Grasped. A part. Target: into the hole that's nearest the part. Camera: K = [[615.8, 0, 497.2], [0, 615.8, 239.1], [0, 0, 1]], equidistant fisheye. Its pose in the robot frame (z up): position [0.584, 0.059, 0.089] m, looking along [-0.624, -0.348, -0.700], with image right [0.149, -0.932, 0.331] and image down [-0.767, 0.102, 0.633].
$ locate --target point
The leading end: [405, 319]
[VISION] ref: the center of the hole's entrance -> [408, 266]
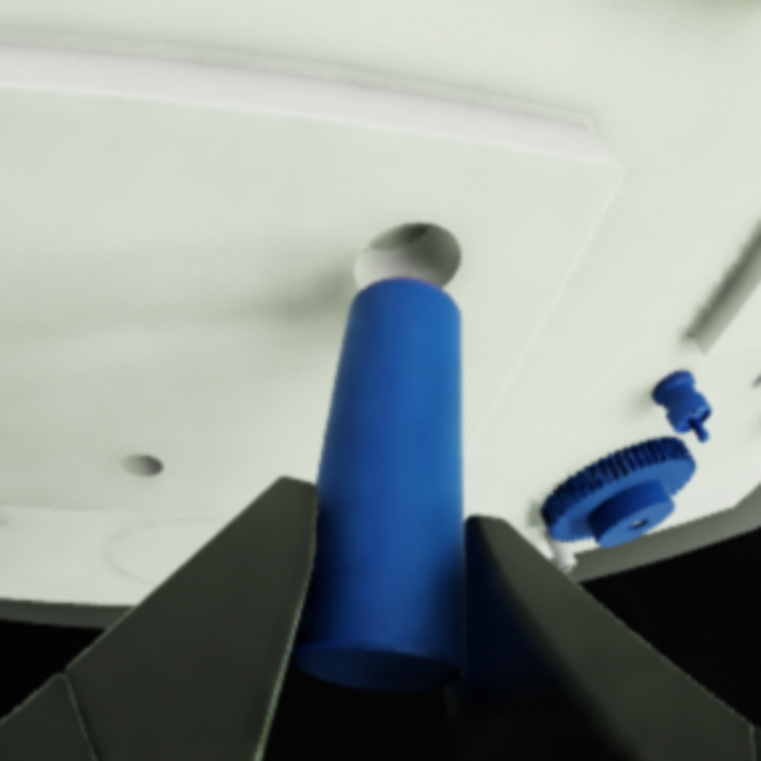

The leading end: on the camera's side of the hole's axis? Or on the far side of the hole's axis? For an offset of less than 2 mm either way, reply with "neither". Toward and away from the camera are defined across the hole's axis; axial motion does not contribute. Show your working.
Leading end at [405, 319], hole at [408, 266]
Gap along the axis ≈ 11.3 mm
Pushed straight in, it lands at [388, 266]
Its miss has a component of 5.9 px towards the camera
Scale that way ≈ 4.63 px/mm
Offset = 5.9 / 4.63 = 1.3 mm
Answer: neither

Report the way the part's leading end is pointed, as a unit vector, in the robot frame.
[-0.08, -0.30, -0.95]

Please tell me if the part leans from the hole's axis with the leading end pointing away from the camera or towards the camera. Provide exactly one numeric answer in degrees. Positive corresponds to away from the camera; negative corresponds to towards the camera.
10

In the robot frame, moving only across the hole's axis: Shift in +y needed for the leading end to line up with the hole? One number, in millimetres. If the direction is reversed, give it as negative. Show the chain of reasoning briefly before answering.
Move right ≈ 3.0 mm, along [0.27, -0.96, 0.00]
Move away from the camera ≈ 1.3 mm, along [-0.96, -0.27, 0.00]
y: 3.0 × -0.96 + 1.3 × -0.27 = -3.2 mm
Answer: -3.2

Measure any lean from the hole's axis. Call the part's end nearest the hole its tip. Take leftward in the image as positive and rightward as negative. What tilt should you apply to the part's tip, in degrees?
16°

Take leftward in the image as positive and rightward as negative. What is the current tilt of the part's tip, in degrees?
-16°

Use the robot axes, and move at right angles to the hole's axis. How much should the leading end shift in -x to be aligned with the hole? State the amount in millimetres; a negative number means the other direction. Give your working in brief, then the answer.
Move right ≈ 3.0 mm, along [0.27, -0.96, 0.00]
Move away from the camera ≈ 1.3 mm, along [-0.96, -0.27, 0.00]
x: 3.0 × 0.27 + 1.3 × -0.96 = -0.4 mm
Answer: 0.4

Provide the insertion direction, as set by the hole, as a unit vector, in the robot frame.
[0.00, 0.00, -1.00]

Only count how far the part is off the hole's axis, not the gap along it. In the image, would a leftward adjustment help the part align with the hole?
No

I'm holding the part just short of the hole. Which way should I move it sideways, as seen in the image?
Right.
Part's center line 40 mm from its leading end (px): [382, 588]
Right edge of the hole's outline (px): [460, 249]
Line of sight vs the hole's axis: 45 deg
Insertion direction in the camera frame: [-0.33, -0.63, 0.70]
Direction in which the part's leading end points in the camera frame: [-0.05, -0.57, 0.82]
